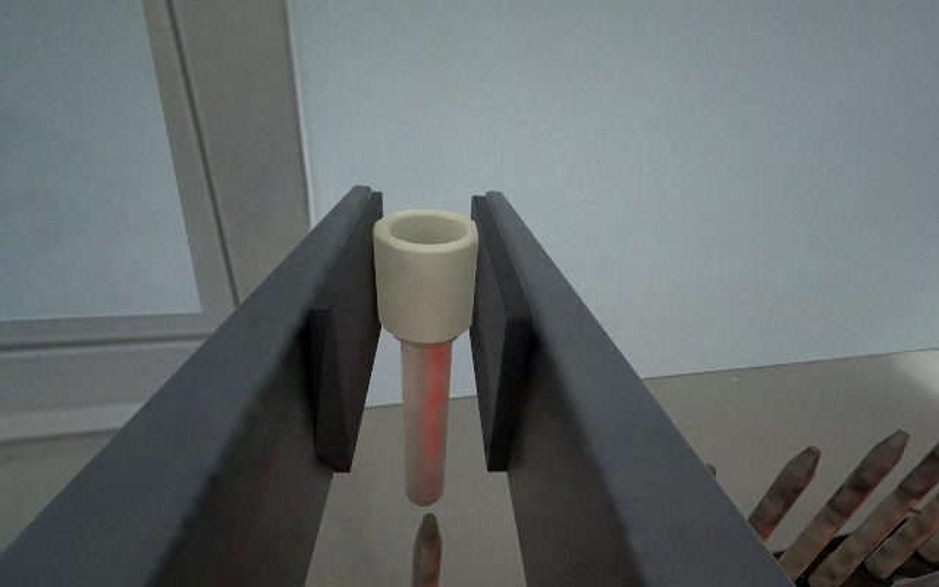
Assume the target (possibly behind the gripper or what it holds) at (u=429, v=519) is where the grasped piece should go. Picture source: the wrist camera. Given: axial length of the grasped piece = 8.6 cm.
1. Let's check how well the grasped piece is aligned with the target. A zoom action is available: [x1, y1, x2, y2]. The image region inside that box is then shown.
[350, 410, 500, 560]
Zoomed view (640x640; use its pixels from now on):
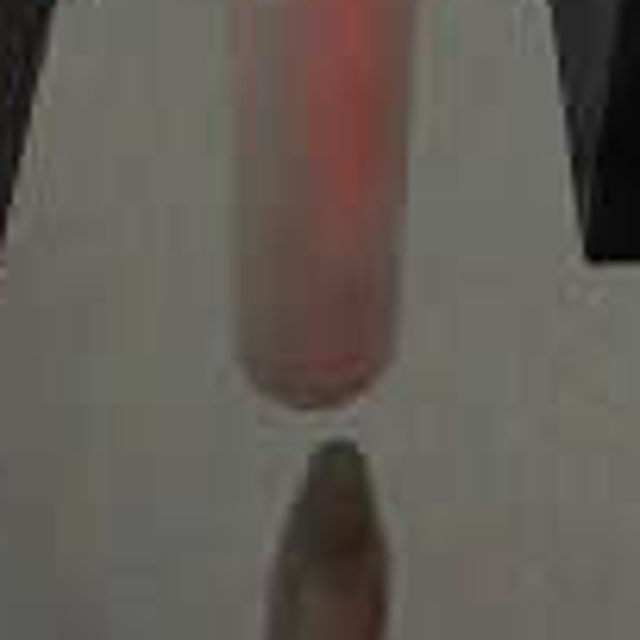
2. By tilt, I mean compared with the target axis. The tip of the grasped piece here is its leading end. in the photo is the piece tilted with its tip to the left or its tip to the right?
right
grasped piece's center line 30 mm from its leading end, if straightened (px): (335, 31)
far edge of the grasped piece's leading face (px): (322, 254)
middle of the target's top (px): (338, 465)
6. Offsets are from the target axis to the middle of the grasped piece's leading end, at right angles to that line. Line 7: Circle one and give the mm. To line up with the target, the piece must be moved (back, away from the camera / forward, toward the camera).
Forward, toward the camera, 9 mm
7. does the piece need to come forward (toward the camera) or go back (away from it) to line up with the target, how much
forward, 9 mm
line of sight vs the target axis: 32°
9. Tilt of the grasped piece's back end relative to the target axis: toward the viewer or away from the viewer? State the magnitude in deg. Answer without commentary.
toward, 3°
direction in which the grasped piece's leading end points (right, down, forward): [-0.07, 0.85, 0.52]
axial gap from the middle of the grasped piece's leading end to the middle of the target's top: 2 mm
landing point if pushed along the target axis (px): (316, 344)
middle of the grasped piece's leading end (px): (316, 329)
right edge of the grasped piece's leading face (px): (400, 330)
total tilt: 4°
